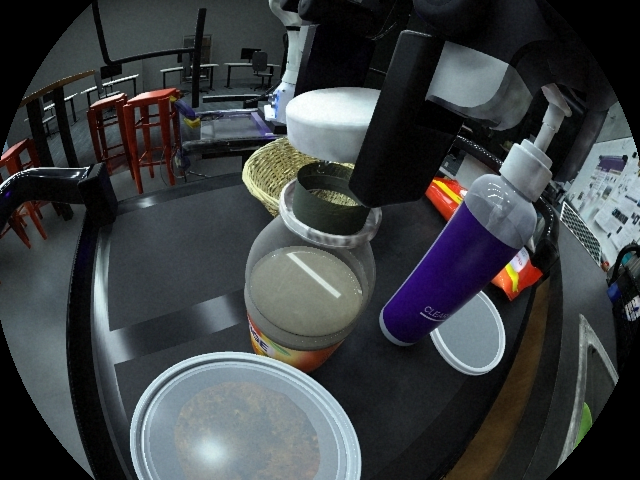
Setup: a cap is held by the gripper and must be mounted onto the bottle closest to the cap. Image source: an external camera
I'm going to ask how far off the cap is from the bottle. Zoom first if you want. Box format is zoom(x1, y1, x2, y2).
zoom(210, 80, 430, 300)
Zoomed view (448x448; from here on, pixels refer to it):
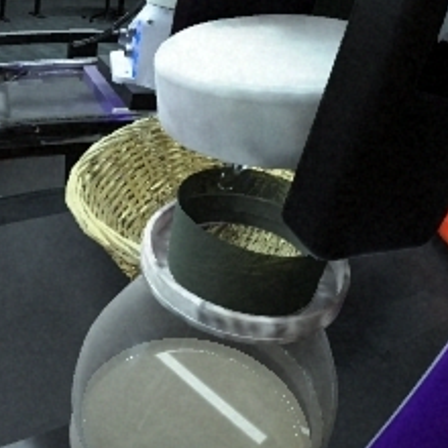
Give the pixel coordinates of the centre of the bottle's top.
(252, 245)
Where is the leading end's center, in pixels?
(288, 104)
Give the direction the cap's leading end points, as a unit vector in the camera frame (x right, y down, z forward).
[0.04, 0.62, 0.78]
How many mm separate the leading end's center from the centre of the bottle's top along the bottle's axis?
24 mm
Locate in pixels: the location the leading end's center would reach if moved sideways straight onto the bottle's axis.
(293, 105)
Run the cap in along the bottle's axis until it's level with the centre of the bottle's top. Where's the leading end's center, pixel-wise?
(247, 245)
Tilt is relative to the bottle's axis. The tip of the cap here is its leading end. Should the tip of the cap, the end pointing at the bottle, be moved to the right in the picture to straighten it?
No
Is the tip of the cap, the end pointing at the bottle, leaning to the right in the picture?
Yes
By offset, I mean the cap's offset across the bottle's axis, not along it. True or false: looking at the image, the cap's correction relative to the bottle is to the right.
True
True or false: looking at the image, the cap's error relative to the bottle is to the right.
False
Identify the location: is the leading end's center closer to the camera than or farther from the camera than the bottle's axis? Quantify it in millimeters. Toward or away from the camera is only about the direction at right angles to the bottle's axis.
0 mm
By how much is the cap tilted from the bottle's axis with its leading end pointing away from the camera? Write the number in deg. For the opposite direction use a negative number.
10
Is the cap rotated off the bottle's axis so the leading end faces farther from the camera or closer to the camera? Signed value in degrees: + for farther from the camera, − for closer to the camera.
10
